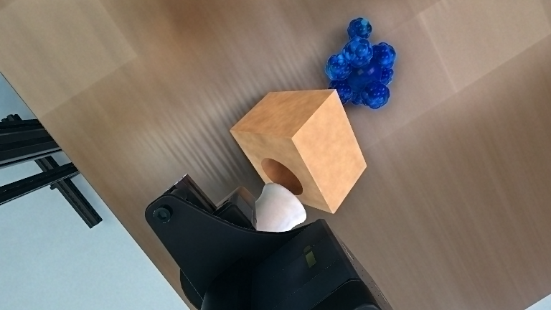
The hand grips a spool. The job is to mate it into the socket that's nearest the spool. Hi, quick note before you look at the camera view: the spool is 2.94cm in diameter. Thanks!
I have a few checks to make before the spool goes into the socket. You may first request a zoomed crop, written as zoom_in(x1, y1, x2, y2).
zoom_in(230, 140, 350, 260)
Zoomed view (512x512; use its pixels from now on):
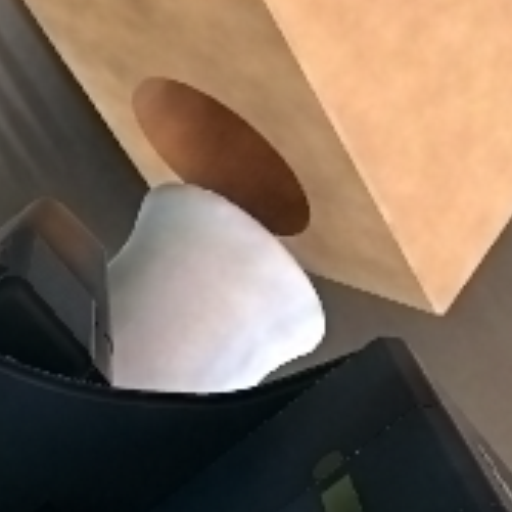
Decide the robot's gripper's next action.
Swing the spool's tail end 2.8 deg right and 4.8 deg away from the camera, pivoting on its leading end. Move the spool 10.6 mm left. Then push it straight in.
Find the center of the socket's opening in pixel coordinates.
(218, 158)
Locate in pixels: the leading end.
(233, 265)
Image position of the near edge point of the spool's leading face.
(268, 229)
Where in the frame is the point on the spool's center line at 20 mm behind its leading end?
(135, 375)
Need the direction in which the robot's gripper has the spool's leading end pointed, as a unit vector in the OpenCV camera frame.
[0.62, -0.61, 0.50]
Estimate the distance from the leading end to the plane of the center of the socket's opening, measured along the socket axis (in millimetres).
10.3 mm
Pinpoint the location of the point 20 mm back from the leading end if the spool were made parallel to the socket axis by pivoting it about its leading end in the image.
(138, 383)
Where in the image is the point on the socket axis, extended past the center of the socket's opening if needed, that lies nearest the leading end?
(171, 213)
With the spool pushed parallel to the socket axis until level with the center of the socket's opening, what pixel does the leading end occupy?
(278, 209)
